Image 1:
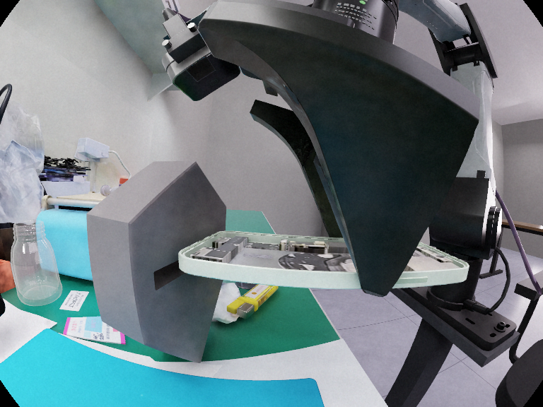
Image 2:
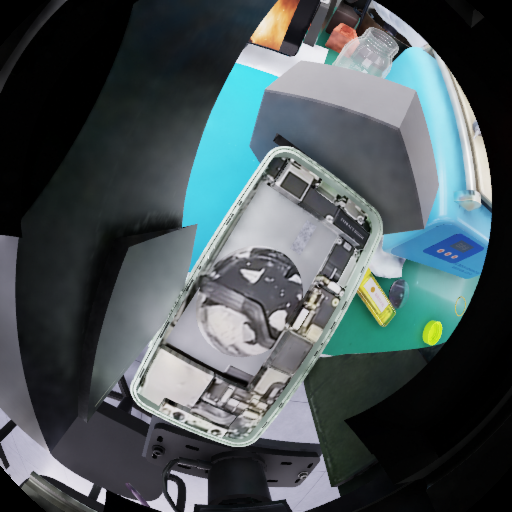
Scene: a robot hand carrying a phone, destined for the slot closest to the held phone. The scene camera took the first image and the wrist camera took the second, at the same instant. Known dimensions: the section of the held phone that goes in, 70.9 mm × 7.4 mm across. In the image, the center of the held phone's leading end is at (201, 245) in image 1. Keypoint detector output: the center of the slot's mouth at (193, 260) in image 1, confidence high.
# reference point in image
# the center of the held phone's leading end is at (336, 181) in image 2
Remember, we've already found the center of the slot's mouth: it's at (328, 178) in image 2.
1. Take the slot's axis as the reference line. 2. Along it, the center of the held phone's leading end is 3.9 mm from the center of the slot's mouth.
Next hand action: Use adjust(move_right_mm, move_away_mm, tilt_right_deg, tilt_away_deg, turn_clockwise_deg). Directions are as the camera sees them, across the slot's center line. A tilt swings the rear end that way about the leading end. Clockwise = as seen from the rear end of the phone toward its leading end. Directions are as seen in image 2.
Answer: adjust(-4.5, 8.5, -4, 0, 0)
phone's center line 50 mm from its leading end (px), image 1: (287, 254)
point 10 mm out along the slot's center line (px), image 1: (208, 263)
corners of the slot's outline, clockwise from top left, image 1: (153, 272), (218, 240), (218, 252), (155, 291)
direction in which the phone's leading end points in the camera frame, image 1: [-0.99, -0.06, 0.12]
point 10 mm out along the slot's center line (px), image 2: (319, 191)
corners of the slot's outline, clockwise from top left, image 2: (276, 132), (379, 219), (369, 221), (272, 141)
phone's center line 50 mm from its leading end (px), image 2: (289, 267)
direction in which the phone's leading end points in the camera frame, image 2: [0.52, -0.85, 0.10]
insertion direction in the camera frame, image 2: [0.58, -0.81, 0.09]
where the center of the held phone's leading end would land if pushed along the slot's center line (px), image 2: (340, 176)
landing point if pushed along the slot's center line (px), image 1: (195, 244)
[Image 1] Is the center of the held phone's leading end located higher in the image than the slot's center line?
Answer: yes
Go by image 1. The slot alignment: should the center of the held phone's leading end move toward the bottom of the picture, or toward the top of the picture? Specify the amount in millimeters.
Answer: down, 9.6 mm
